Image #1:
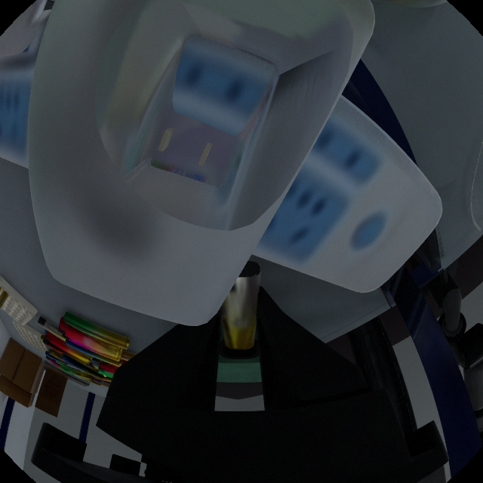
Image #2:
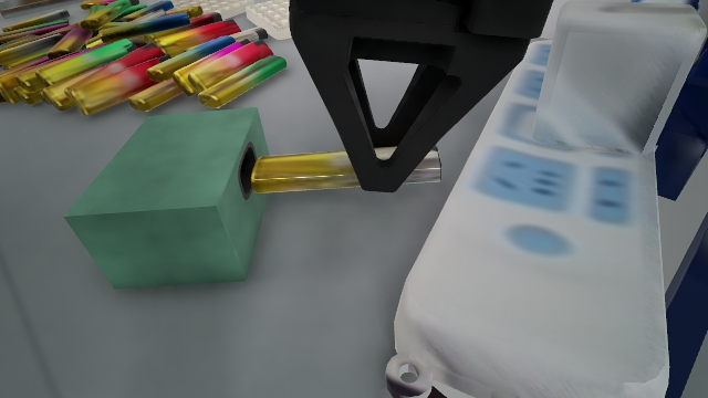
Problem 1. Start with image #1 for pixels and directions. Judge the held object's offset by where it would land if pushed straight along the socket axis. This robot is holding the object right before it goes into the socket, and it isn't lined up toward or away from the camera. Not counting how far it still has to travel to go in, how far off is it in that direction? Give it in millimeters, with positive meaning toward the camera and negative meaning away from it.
-2.6 mm

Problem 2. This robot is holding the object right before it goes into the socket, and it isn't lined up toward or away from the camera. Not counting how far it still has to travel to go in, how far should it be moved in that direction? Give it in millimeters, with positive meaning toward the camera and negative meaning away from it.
+2.6 mm

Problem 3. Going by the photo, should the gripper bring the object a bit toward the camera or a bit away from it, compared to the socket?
A bit toward the camera, 2.6 mm.
